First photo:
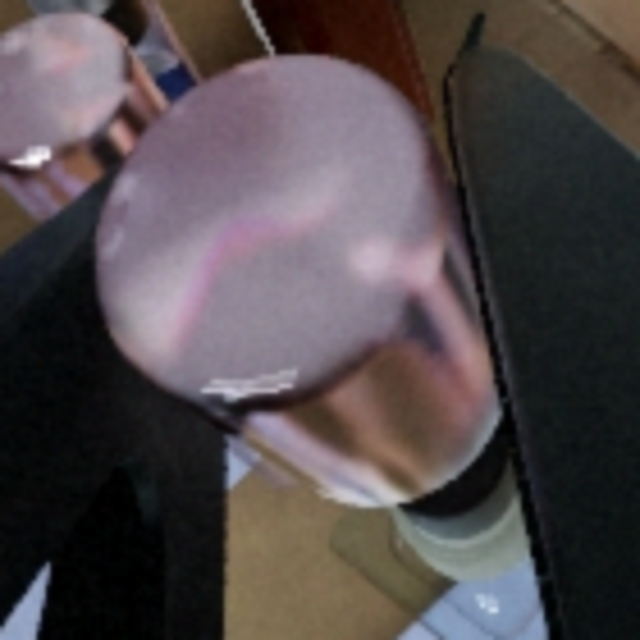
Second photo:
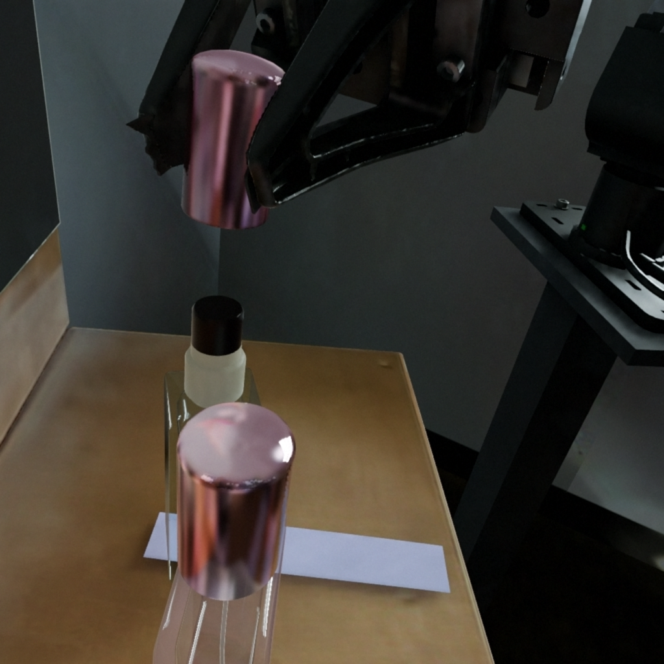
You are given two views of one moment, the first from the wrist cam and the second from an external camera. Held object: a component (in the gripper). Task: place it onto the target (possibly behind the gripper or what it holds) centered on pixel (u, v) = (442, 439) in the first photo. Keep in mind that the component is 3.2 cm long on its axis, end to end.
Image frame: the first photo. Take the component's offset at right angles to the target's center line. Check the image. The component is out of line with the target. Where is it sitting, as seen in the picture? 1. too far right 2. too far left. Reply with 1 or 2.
2

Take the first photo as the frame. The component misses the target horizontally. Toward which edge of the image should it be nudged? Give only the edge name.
right

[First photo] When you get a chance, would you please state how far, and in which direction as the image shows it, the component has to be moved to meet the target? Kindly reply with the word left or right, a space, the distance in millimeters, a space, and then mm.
right 0.8 mm

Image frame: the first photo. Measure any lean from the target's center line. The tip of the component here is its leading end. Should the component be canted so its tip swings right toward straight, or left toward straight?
Left

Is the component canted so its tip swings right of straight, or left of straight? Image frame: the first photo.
Right

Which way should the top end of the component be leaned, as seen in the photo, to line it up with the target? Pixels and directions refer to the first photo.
Right

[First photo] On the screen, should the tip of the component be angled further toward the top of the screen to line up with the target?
No

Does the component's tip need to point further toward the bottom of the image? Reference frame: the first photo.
Yes
